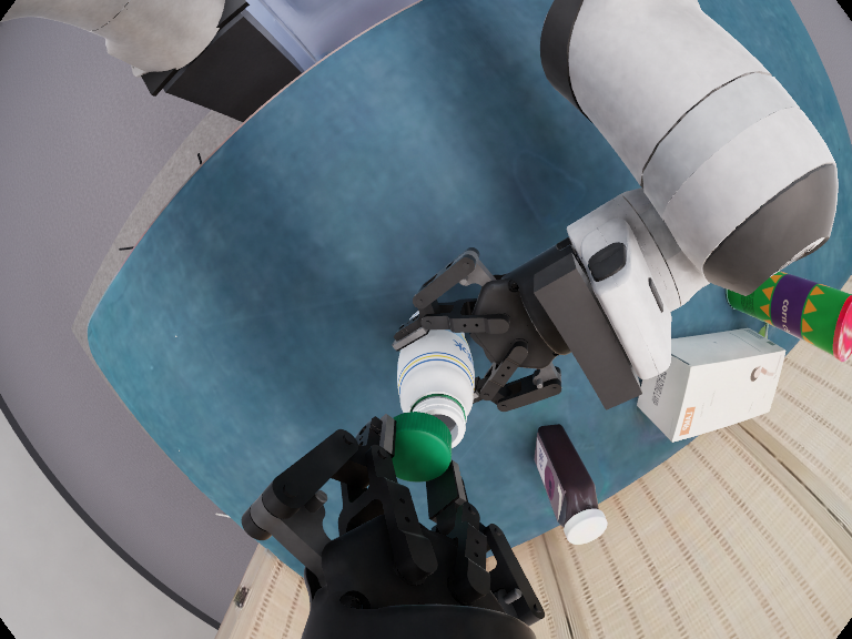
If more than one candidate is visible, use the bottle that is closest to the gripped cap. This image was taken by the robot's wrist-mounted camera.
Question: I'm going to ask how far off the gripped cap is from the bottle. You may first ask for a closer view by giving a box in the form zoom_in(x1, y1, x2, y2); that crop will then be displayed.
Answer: zoom_in(340, 320, 520, 500)
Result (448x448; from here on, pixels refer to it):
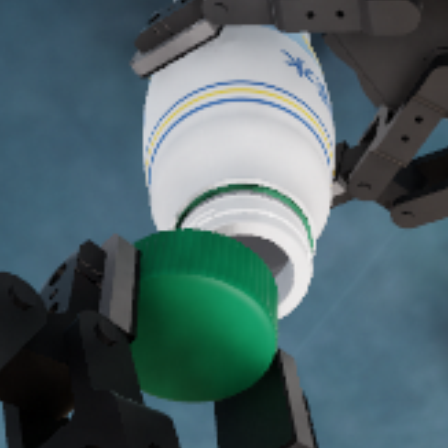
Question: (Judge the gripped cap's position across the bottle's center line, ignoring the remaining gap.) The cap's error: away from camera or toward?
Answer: Toward the camera.
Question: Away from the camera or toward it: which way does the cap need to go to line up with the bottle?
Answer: away
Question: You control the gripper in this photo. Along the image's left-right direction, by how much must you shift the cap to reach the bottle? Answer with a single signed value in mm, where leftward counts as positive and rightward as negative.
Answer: -12.7 mm
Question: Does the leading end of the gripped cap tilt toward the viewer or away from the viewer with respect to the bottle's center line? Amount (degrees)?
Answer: Toward, 3 deg
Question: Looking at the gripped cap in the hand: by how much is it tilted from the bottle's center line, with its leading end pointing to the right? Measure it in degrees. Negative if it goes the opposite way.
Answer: 2
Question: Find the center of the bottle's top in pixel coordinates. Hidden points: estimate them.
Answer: (243, 277)
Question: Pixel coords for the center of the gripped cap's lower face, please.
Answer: (191, 297)
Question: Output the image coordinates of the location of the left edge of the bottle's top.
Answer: (175, 276)
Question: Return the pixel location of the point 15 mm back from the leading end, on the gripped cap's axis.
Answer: (186, 338)
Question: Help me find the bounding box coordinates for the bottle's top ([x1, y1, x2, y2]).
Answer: [176, 221, 310, 329]
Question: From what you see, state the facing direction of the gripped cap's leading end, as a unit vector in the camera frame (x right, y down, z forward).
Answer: [0.05, -0.34, 0.94]
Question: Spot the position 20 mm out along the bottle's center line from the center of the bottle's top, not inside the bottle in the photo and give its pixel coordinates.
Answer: (244, 325)
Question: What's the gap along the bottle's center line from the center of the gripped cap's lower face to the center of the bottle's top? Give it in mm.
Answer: 12.2 mm
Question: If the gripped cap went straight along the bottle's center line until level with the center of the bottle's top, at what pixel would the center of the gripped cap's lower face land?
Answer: (193, 269)
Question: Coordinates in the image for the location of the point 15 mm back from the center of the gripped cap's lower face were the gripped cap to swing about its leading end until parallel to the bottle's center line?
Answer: (189, 336)
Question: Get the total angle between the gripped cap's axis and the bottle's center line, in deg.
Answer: 4 deg
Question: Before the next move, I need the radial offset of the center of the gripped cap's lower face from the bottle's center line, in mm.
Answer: 12.9 mm
